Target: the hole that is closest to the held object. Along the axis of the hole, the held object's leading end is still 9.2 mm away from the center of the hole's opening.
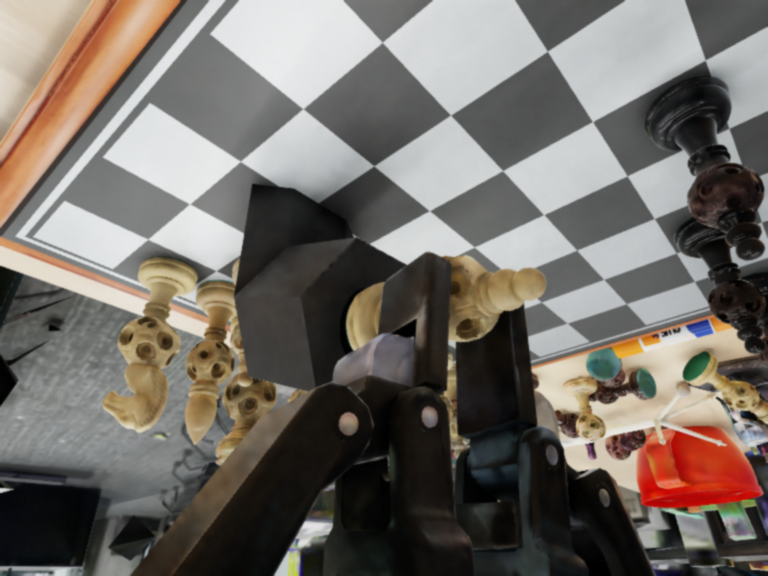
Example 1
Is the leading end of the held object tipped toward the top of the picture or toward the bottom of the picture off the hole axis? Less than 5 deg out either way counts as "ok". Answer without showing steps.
Down
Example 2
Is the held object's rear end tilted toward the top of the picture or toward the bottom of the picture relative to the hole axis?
Up
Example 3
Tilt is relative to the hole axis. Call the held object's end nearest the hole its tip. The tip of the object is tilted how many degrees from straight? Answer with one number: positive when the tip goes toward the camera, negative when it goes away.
-11°
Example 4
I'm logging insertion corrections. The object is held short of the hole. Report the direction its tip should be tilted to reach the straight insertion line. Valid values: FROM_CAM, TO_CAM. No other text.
TO_CAM
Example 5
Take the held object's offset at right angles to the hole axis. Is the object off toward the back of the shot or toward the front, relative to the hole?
Toward the front
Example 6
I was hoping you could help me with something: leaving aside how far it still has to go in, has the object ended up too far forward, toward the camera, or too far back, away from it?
forward
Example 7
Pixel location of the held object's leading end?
[380, 327]
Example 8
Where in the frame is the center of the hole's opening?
[370, 325]
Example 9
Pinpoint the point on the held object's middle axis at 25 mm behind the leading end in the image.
[425, 312]
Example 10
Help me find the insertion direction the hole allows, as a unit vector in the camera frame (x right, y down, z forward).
[-0.68, 0.01, 0.73]
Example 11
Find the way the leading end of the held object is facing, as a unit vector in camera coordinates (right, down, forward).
[-0.54, 0.24, 0.81]
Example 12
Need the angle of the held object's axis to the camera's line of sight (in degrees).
34
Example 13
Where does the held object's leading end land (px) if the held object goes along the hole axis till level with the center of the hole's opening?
[362, 326]
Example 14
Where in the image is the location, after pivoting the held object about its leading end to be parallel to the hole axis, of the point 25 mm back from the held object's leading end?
[436, 331]
